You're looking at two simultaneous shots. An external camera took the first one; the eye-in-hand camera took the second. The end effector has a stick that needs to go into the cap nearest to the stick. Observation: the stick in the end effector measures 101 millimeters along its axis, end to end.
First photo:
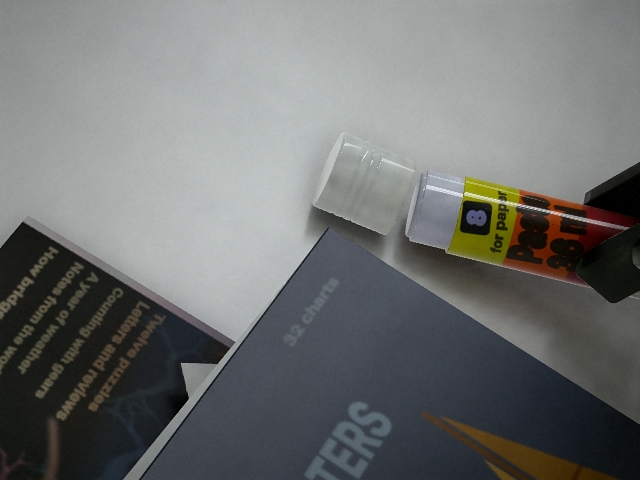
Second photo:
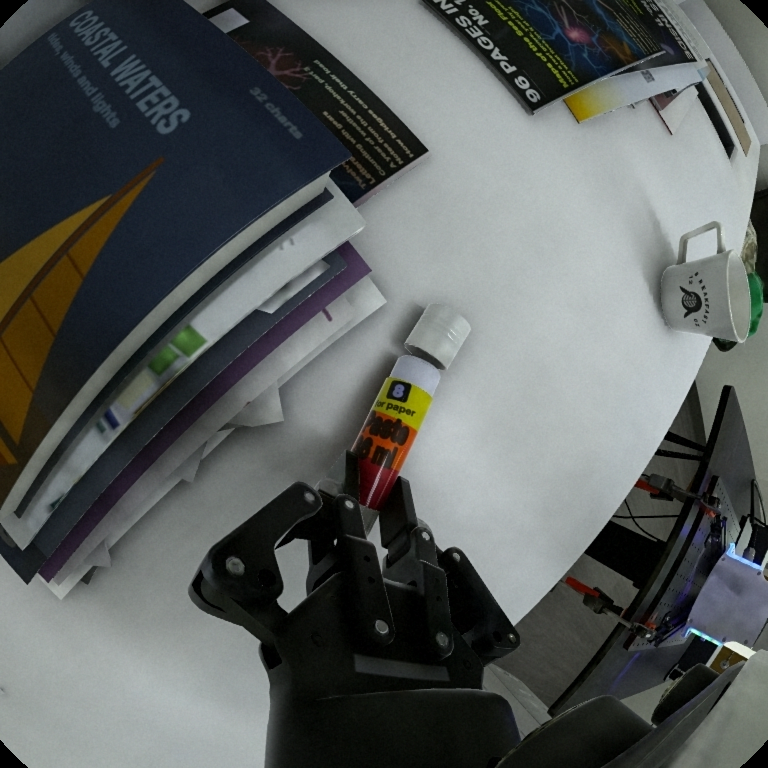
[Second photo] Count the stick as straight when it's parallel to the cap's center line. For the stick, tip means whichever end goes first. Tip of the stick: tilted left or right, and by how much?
Left by 6°
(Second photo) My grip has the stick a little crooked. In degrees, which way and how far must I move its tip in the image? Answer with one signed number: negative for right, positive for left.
-6°
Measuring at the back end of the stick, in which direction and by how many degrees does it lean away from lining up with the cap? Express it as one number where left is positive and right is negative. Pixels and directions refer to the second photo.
-6°
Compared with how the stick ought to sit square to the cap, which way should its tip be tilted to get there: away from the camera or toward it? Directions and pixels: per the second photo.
Toward it
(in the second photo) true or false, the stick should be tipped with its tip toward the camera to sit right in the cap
true
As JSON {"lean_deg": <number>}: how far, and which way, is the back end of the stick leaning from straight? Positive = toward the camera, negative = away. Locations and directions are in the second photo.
{"lean_deg": 8}
